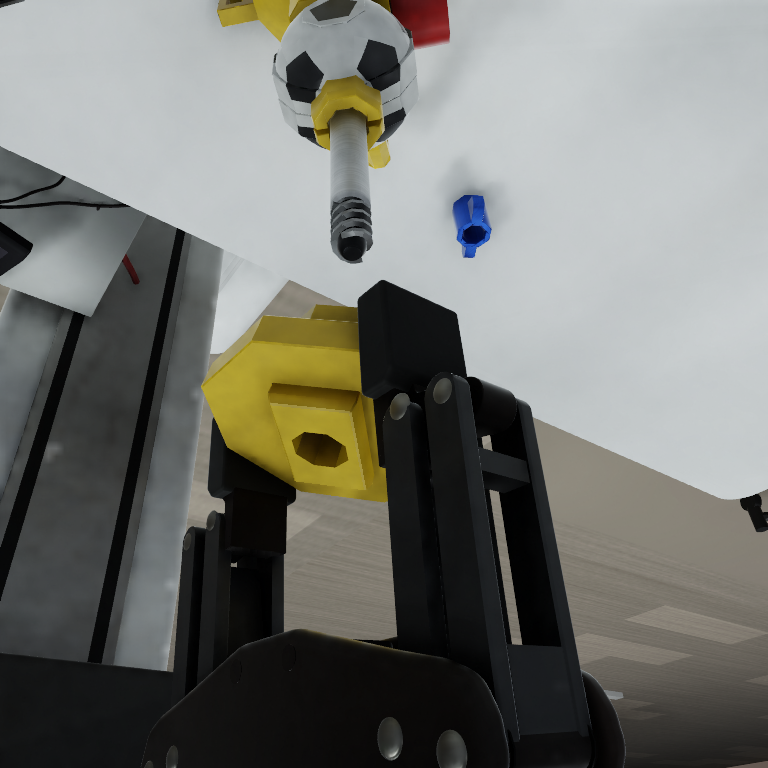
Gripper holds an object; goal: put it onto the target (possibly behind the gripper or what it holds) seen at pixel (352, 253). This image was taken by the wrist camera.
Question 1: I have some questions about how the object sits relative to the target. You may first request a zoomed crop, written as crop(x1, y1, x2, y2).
crop(140, 160, 500, 520)
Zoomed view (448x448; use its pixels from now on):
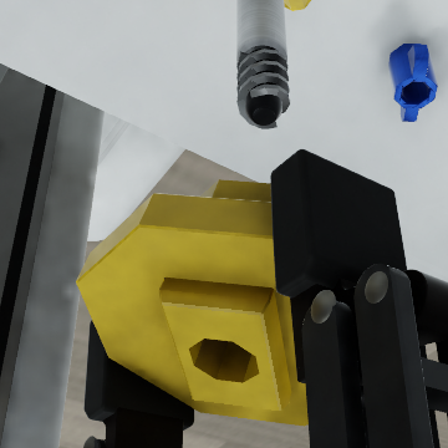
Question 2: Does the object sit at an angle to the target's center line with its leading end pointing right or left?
right
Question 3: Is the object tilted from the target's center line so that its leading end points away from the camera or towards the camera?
away
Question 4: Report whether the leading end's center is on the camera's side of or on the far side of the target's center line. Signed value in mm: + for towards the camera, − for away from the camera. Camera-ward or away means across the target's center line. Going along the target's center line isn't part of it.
-6
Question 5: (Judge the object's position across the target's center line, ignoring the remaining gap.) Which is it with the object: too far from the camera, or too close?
Too far from the camera, 6 mm.
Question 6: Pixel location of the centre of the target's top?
(263, 116)
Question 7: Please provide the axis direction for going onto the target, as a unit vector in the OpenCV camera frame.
[-0.05, -0.80, 0.60]
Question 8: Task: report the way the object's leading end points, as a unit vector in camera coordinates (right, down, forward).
[0.20, -0.74, 0.64]
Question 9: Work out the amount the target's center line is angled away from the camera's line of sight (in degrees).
41.8
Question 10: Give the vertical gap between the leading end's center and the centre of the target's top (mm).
25
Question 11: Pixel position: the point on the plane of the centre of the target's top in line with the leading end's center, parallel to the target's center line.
(260, 141)
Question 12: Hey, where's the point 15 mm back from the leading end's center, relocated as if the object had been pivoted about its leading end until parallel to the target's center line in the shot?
(265, 310)
